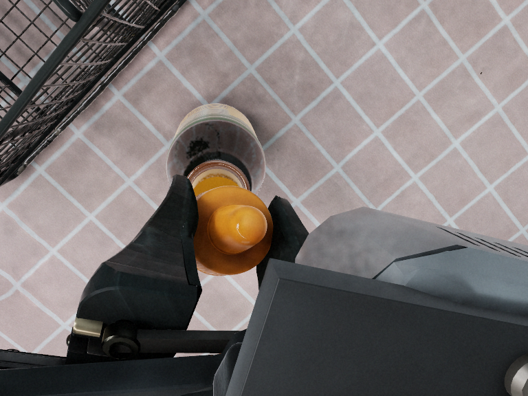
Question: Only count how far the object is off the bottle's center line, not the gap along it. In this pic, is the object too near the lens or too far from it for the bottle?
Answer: Too near
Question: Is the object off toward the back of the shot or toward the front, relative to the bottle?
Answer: Toward the front
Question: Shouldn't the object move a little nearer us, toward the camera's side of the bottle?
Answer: No
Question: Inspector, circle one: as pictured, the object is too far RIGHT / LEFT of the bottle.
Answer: Right
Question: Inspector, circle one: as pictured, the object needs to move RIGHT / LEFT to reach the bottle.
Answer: Left
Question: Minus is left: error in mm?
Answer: 1 mm
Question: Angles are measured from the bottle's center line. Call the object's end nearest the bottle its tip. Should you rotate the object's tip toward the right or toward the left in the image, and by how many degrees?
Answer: Toward the right, 11°
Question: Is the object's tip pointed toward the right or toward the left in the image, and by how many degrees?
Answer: Toward the left, 11°
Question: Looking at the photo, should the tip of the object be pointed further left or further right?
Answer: It should be pointed further right.
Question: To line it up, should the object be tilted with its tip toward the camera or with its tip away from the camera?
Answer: Tilt it 22° with its tip toward the camera.
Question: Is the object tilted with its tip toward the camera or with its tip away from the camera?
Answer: It's tilted 22° with its tip away from the camera.
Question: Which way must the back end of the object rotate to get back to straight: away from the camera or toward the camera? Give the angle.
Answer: Away from the camera, 22°
